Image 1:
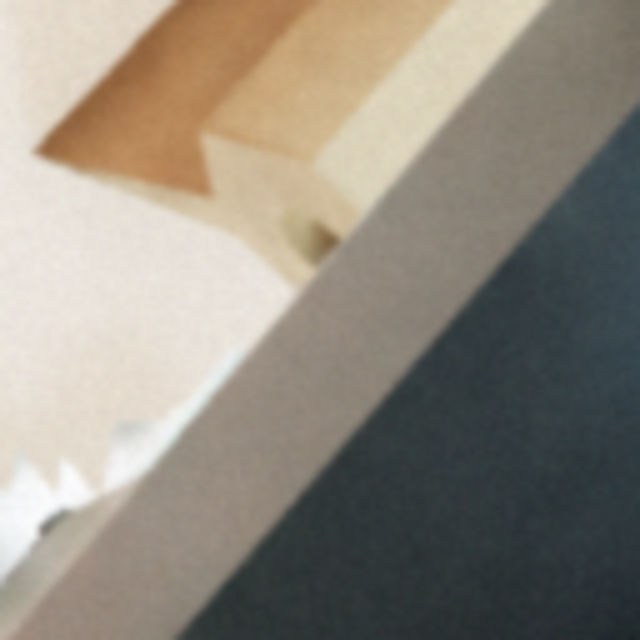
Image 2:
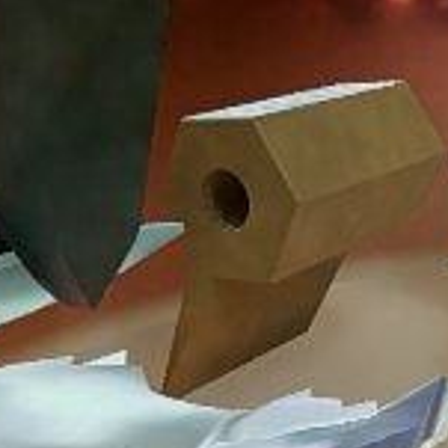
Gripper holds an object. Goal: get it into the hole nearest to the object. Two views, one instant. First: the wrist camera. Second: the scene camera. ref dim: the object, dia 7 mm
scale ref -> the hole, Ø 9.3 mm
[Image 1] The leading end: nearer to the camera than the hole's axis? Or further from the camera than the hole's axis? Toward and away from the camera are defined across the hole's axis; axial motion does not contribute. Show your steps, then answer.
Image 1: leading end at (241, 353), hole at (323, 251)
Image 2: leading end at (179, 227), hole at (224, 200)
Let g be the gap along the axis, d the offset away from image 1's camera, and s the offset to the right in image 1
s ≈ 0.4 mm
In image 1 it looks 10.2 mm out along the axis: 0.94 g + 0.34 d = 10.2
In image 2 it looks 1.7 mm across the axis (down is positive): 0.99 d + 0.1 s = 1.7
Solving: g = 10.2 mm, d = 1.7 mm
Final answer: further
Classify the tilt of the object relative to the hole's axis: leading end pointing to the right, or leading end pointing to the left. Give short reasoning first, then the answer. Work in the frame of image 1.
Leading end at (241, 353)
10 mm back along its center line: (178, 462)
If it were straight, that would be at (159, 448)
The difference has a component of 23.1 px to the right
At about 13.08 px/mm, that's 23.1 / 13.08 = 1.8 mm
Its back end leans asin(1.8 / 10) = 10° that way, so its leading end points to the left
Final answer: left
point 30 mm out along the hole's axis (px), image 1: (75, 539)
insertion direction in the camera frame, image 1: [0.62, -0.67, 0.41]
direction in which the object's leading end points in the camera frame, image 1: [0.47, -0.77, 0.43]
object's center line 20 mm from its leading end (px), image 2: (84, 260)
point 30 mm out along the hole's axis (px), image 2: (61, 252)
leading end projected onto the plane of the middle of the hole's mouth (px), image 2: (228, 211)
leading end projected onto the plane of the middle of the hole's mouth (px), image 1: (322, 259)
